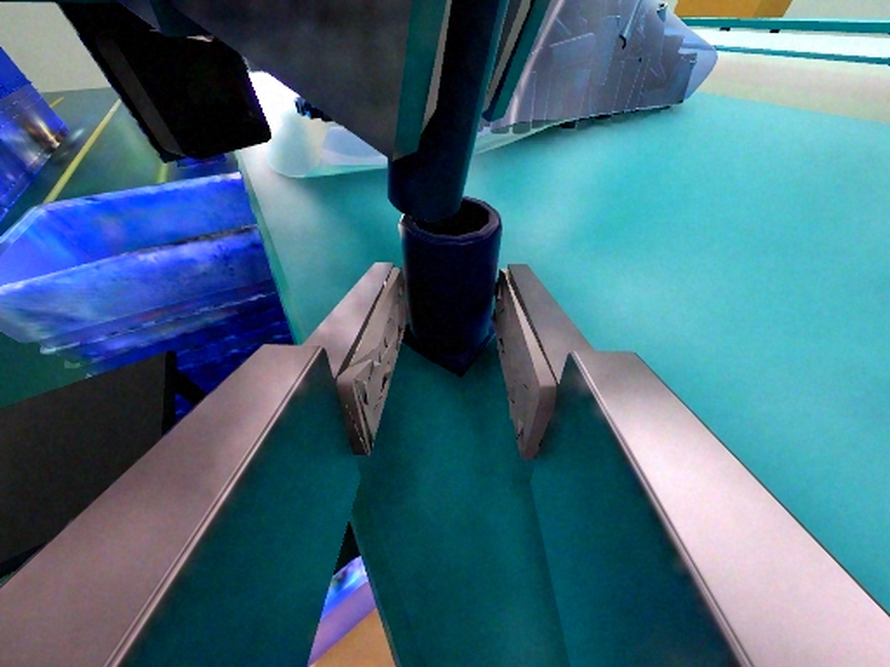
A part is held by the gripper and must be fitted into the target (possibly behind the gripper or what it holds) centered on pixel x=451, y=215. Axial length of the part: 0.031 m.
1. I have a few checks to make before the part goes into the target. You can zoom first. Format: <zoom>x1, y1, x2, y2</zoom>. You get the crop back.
<zoom>320, 40, 540, 260</zoom>
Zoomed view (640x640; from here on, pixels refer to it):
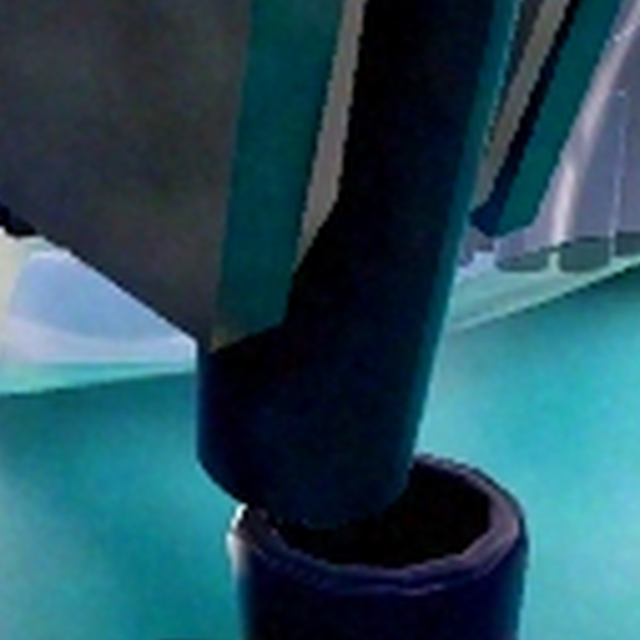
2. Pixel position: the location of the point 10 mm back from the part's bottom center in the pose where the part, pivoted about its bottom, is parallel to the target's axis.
(291, 266)
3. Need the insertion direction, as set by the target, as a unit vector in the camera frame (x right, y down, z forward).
[0.00, 0.66, 0.75]
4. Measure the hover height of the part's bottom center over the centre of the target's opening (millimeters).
3.3
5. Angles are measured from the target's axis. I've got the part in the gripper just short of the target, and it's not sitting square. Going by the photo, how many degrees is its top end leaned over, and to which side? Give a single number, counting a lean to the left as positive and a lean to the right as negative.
-10°
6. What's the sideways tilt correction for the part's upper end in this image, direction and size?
Left, 10°
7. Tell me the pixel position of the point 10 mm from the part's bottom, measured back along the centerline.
(325, 278)
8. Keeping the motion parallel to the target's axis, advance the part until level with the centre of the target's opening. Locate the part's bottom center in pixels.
(305, 517)
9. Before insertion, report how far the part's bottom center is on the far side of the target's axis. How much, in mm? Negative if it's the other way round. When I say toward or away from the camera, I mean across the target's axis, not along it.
-0.9
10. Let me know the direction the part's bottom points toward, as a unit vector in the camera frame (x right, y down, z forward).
[-0.17, 0.56, 0.81]
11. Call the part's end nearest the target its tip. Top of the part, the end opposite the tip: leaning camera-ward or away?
Camera-ward
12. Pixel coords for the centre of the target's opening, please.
(380, 509)
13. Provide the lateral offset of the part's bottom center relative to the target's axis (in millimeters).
4.8
